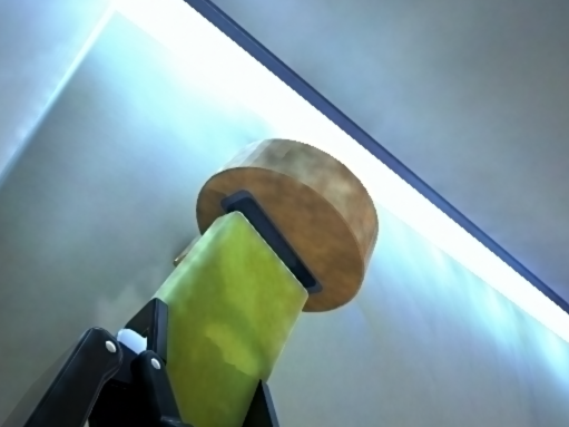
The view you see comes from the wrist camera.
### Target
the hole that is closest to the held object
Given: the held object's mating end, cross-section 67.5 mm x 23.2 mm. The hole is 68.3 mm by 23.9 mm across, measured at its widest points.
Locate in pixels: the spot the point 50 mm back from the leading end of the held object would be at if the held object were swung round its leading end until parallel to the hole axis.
(219, 321)

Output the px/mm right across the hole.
1.7

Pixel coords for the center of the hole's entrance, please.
(270, 245)

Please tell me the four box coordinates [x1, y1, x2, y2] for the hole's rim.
[223, 195, 319, 290]

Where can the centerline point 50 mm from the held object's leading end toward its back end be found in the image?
(218, 325)

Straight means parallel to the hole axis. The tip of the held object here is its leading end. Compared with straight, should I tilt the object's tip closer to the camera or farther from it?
Farther from the camera.

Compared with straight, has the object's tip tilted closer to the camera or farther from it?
Closer to the camera.

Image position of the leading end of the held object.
(264, 254)

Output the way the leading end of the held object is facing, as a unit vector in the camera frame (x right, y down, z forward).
[0.52, -0.55, 0.65]

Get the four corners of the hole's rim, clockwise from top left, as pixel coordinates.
(223, 207), (249, 195), (319, 285), (289, 290)

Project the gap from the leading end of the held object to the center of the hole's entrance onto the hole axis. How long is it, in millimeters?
8.0 mm

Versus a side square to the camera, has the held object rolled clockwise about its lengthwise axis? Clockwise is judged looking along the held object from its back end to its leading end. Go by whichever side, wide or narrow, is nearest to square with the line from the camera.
yes

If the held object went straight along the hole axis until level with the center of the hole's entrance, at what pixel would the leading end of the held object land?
(270, 245)
